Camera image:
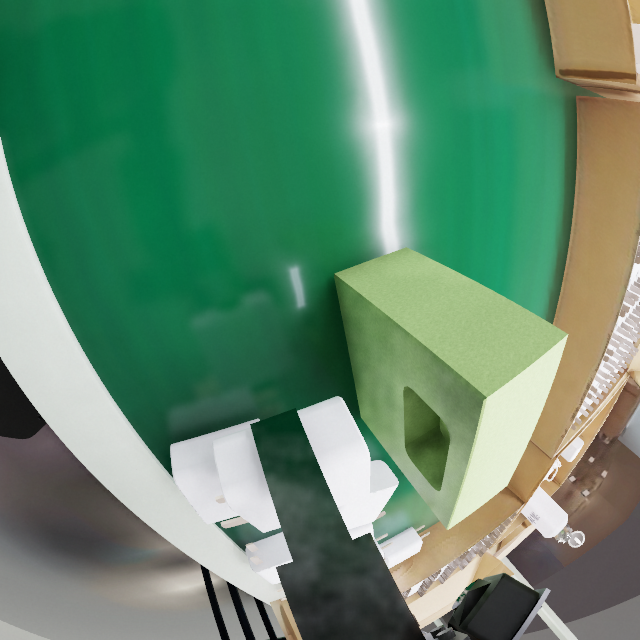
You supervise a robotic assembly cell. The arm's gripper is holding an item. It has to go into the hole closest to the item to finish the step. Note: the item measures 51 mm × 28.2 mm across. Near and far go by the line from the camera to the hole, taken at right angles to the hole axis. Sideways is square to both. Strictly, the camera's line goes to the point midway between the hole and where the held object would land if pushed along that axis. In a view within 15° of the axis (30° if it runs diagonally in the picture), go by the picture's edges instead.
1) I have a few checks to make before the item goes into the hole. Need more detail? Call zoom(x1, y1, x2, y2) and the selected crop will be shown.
zoom(200, 300, 540, 640)
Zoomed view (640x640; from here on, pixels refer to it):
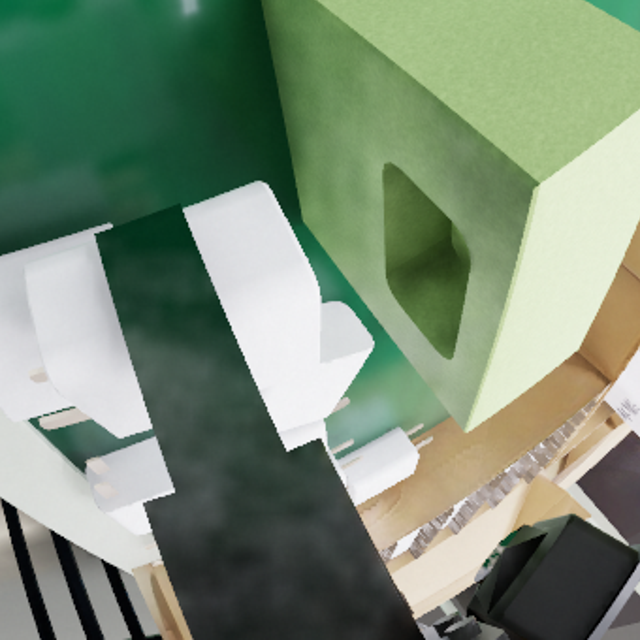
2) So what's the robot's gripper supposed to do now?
Tilt the item's back end 5° down in the image, pivoting on its leading end. Turn it 9° counterclockwise, as seen from its back end. Shift the item 11 mm down in the image and 4 mm closer to the camera. Then push it straight in.
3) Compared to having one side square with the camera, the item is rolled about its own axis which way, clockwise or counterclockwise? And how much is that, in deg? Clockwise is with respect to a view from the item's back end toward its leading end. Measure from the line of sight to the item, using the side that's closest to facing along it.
24° counterclockwise
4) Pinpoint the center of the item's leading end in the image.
(294, 282)
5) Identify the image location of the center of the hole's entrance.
(421, 270)
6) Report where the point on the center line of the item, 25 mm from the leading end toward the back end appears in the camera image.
(184, 324)
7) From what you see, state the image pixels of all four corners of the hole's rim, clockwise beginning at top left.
(381, 149), (474, 243), (451, 368), (385, 287)
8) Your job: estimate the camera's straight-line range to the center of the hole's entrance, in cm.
13.8 cm
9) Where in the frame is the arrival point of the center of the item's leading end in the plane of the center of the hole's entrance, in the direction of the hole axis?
(390, 230)
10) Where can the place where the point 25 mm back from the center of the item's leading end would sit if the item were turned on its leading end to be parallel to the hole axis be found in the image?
(187, 333)
